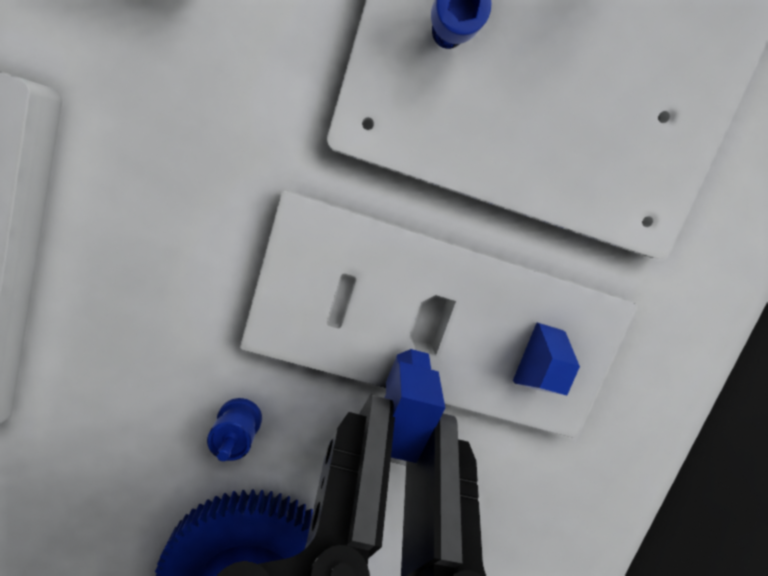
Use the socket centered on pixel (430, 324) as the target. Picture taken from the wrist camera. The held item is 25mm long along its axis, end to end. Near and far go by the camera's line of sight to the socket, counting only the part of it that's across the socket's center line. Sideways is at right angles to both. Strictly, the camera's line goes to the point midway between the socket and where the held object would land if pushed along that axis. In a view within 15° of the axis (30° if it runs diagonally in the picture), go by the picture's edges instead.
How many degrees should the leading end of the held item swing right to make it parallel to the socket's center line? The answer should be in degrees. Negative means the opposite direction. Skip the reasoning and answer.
-8
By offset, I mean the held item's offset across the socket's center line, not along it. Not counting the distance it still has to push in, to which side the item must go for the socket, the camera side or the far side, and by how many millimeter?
To the camera side, 10.8 mm.
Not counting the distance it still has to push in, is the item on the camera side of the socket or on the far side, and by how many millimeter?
On the far side, 10.8 mm.
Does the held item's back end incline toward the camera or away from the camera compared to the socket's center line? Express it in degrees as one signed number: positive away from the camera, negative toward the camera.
11
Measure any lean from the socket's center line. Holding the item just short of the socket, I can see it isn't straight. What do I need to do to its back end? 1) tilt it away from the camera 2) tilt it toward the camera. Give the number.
2
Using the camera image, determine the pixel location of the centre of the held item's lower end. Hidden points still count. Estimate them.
(405, 372)
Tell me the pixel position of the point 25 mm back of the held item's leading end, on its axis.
(410, 430)
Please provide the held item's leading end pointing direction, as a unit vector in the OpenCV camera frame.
[-0.01, -0.45, 0.89]
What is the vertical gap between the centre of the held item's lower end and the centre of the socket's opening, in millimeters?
2.6 mm
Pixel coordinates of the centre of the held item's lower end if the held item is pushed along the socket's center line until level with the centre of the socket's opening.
(404, 368)
